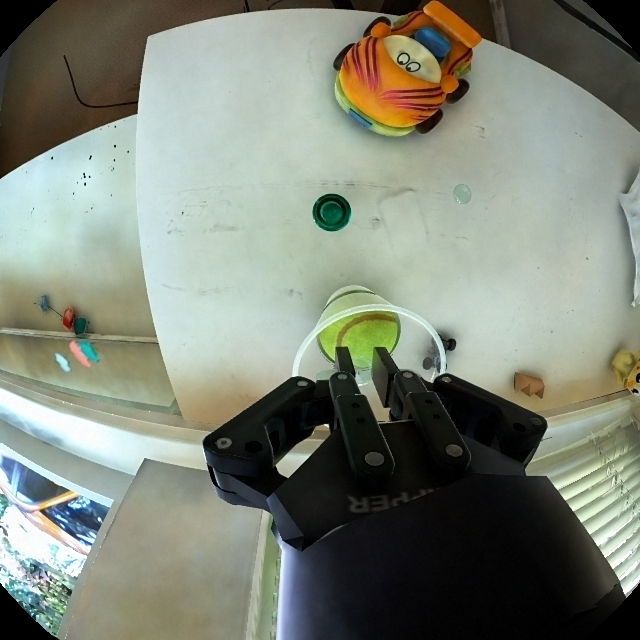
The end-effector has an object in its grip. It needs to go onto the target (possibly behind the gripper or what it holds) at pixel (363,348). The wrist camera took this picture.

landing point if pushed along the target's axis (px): (353, 347)
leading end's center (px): (358, 369)
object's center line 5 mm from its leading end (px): (359, 373)
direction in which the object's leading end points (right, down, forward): [-0.03, -0.33, 0.94]
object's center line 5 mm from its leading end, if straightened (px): (358, 373)
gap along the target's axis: 28.0 mm

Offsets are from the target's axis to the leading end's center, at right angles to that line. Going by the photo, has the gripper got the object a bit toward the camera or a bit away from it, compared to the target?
A bit toward the camera, 3.1 mm.

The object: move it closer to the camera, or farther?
Farther

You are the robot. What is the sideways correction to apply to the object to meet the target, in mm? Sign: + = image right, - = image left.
+6.8 mm

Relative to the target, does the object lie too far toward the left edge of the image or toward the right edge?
It lies too far toward the left edge.
